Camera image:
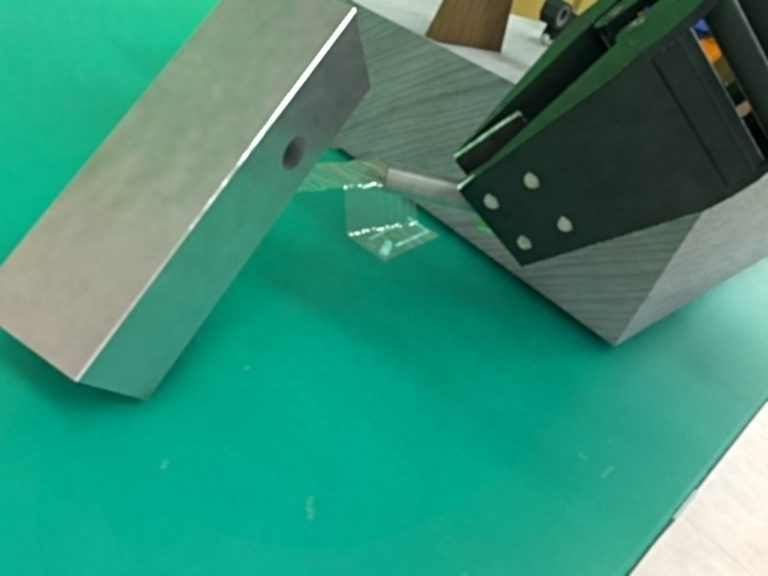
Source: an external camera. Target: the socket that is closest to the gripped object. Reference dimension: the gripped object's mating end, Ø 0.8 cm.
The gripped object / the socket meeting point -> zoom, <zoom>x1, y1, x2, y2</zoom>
<zoom>240, 0, 540, 300</zoom>
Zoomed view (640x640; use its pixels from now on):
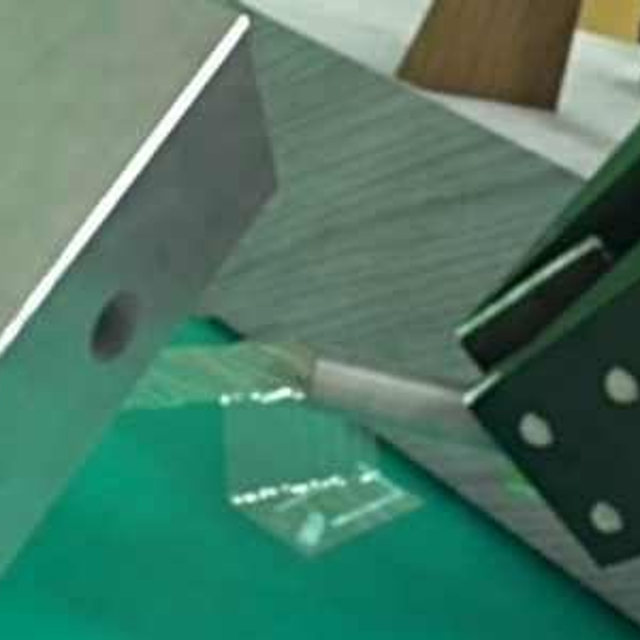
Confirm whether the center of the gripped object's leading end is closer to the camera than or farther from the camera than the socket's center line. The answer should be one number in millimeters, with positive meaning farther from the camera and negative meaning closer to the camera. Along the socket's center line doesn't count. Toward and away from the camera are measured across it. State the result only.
0
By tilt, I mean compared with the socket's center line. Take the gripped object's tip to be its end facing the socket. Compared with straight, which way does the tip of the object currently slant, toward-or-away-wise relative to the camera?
Toward the camera
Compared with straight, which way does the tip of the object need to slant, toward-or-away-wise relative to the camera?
Away from the camera
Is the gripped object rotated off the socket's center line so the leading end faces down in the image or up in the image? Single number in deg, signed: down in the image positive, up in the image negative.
13.5
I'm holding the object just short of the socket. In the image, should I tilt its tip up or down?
Up
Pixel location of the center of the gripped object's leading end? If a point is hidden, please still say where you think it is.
(309, 376)
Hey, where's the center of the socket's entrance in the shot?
(116, 326)
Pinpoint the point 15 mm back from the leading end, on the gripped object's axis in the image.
(428, 405)
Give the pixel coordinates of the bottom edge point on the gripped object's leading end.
(302, 408)
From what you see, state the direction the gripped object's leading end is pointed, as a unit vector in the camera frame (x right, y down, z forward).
[-0.97, -0.23, -0.03]
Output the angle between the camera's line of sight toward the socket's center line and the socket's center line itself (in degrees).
61.5°
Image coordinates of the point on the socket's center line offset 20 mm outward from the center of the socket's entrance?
(244, 393)
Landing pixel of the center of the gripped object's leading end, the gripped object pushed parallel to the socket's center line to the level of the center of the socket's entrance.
(133, 287)
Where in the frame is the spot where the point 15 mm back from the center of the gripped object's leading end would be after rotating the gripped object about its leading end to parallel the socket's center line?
(415, 430)
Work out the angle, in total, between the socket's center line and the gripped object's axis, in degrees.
23.3°
